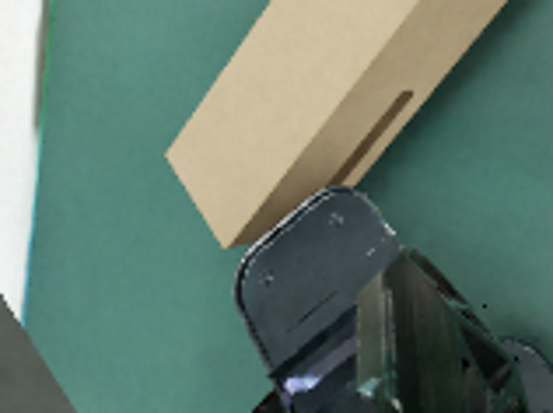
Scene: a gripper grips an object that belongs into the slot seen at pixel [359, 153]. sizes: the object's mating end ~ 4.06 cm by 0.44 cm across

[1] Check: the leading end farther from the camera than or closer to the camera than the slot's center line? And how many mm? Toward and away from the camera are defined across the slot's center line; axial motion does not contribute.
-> Hard to tell from this view: somewhere between 4 mm closer and 7 mm farther. A closer look or another angle would help.
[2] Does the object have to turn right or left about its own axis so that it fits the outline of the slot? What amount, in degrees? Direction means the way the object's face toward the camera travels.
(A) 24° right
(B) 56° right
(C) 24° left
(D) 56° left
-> C
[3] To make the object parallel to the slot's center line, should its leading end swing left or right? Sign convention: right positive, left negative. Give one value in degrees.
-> -3
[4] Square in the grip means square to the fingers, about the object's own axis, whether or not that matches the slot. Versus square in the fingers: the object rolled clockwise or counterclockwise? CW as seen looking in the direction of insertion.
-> clockwise
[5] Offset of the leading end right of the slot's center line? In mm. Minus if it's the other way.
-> -25
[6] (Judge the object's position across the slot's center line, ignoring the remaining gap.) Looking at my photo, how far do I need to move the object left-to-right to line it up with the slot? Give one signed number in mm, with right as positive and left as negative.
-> +25 mm
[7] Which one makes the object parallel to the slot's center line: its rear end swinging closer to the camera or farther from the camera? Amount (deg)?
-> farther, 10°
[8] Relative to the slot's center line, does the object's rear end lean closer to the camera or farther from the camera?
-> closer
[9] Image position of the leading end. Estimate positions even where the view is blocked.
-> (285, 222)
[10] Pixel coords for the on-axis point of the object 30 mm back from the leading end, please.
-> (347, 328)
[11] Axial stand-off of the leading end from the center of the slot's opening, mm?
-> 2 mm
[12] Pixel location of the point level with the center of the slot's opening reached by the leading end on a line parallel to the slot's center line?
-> (281, 216)
